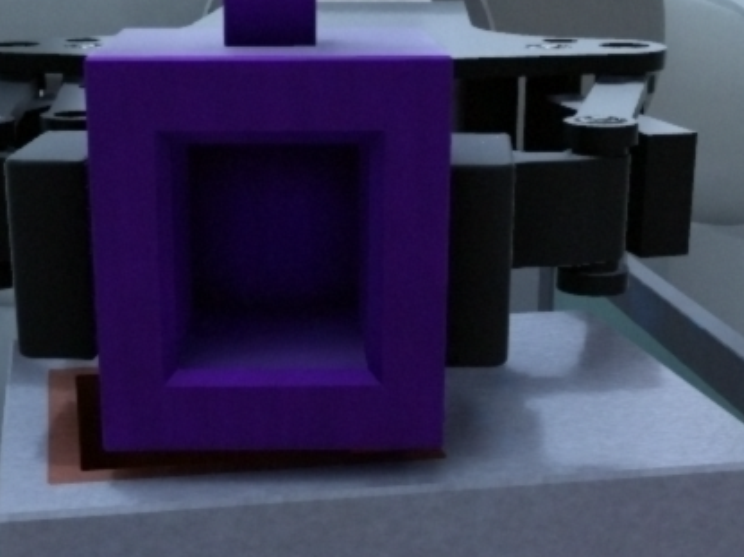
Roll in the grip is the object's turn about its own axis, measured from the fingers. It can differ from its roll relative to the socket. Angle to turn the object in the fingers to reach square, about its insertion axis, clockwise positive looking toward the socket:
+5°
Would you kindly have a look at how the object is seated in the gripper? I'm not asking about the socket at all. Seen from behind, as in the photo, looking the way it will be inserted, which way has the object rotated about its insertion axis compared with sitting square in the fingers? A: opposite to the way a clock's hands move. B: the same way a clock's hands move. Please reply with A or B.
A
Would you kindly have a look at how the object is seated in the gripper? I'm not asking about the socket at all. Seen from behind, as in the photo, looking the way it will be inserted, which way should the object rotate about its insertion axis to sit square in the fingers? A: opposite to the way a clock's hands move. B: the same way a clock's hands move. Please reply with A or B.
B
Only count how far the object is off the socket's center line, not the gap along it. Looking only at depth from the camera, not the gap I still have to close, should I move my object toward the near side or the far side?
Toward the far side.
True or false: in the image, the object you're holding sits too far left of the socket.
False
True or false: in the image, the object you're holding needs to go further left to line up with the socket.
True
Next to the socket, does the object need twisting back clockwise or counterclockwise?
counterclockwise
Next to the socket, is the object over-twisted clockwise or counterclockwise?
clockwise
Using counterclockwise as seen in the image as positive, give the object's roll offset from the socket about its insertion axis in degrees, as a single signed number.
-9
